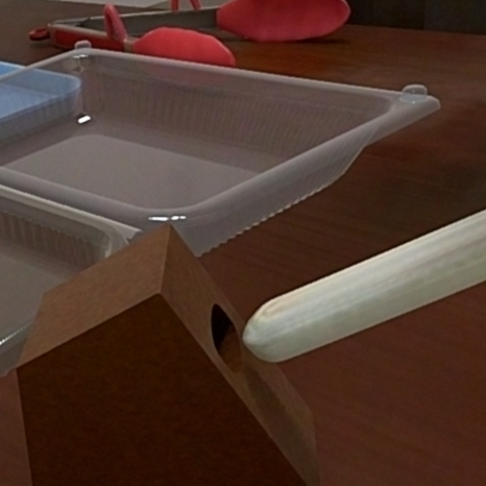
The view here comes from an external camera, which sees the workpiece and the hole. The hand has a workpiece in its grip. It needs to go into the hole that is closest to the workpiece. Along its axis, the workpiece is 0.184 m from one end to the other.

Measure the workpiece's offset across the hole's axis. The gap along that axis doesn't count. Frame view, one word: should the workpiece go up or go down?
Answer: up
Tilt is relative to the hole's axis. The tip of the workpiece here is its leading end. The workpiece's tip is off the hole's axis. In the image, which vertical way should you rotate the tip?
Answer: Down
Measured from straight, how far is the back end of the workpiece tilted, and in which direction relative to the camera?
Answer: 5.9°, toward the camera
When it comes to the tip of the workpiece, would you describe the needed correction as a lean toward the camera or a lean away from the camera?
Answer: Toward
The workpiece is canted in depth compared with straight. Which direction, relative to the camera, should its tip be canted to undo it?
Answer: Toward the camera
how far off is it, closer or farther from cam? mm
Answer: farther, 1.3 mm
